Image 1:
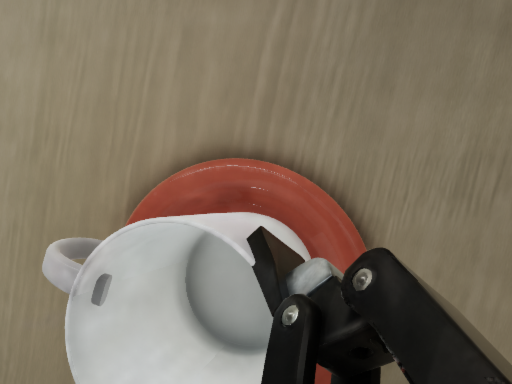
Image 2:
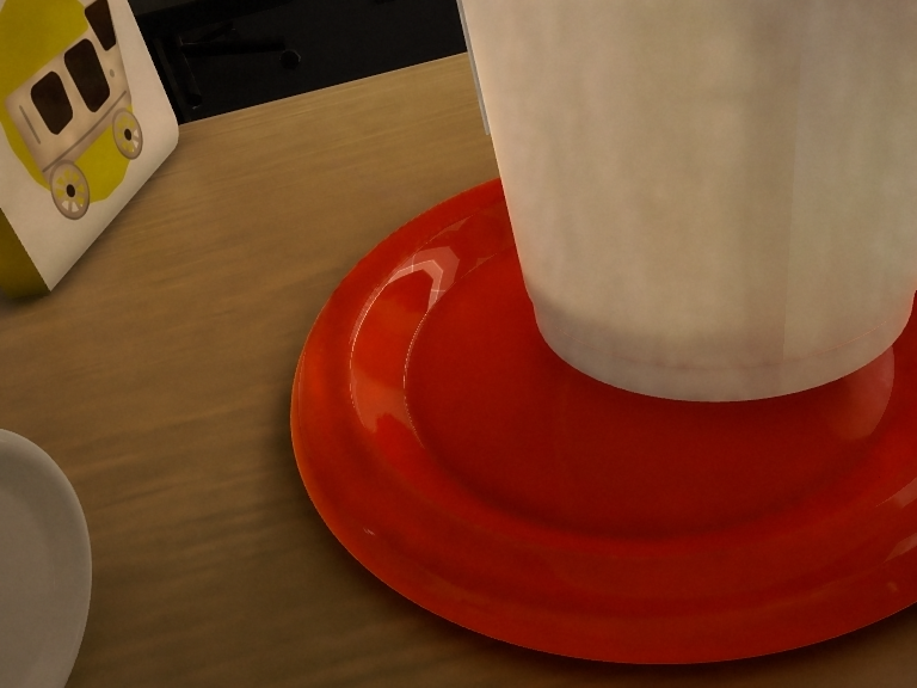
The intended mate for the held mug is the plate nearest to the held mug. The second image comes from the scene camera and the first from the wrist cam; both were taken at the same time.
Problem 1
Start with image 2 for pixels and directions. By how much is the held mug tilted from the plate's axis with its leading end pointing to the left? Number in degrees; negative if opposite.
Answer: 0
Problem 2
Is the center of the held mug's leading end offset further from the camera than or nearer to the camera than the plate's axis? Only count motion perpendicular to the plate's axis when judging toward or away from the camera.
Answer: nearer
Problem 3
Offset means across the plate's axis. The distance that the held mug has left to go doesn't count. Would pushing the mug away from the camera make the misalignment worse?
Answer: No
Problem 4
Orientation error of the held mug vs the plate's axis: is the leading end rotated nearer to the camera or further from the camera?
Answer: nearer
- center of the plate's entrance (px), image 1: (232, 297)
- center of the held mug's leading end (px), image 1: (249, 280)
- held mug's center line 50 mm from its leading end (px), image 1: (211, 309)
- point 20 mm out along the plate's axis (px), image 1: (221, 311)
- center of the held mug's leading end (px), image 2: (712, 291)
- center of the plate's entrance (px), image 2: (632, 309)
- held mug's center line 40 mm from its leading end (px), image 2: (710, 71)
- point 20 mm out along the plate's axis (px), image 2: (626, 219)
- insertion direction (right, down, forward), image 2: [0.18, 0.76, 0.62]
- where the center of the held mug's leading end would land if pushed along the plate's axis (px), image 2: (712, 314)
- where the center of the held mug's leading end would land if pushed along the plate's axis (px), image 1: (251, 277)
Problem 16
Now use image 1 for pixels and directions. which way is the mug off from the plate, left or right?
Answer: right
